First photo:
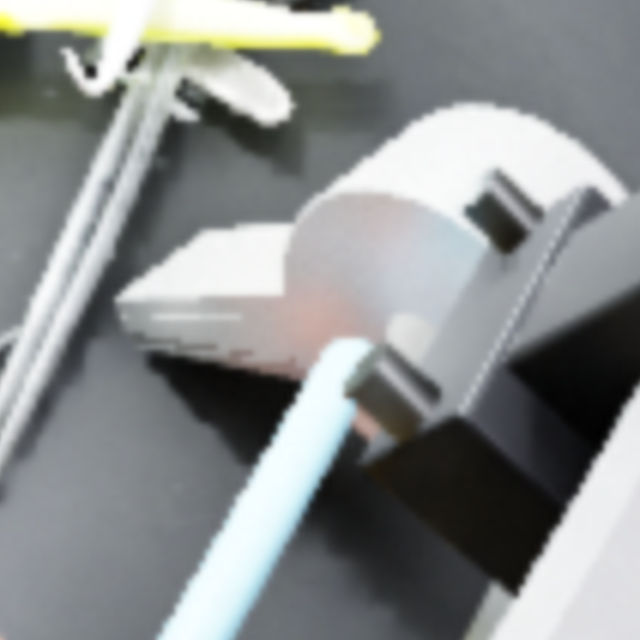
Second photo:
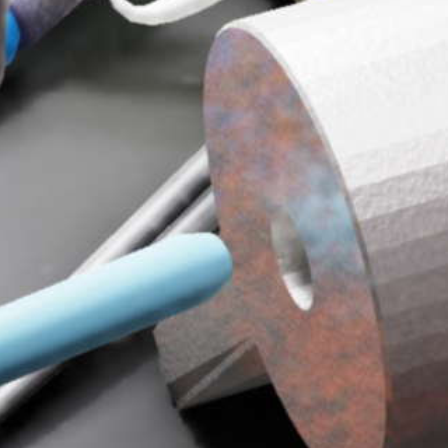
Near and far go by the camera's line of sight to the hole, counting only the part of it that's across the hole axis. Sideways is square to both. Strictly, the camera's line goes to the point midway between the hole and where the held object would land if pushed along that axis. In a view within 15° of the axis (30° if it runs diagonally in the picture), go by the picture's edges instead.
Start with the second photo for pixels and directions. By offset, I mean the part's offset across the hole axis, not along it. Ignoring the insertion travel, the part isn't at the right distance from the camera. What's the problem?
It's too far from the camera.
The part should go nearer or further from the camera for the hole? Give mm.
Nearer, 7.4 mm.
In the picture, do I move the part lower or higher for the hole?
Move it lower in the picture.
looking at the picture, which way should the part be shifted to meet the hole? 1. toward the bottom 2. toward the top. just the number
1
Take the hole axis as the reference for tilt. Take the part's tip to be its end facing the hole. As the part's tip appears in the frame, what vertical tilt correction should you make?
Tip tilted down
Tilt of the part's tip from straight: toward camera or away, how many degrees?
Away, 17°
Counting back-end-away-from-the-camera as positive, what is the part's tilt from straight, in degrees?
-17 degrees
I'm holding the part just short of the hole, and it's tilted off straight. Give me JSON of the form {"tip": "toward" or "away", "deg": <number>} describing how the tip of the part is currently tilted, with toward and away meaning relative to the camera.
{"tip": "away", "deg": 17}
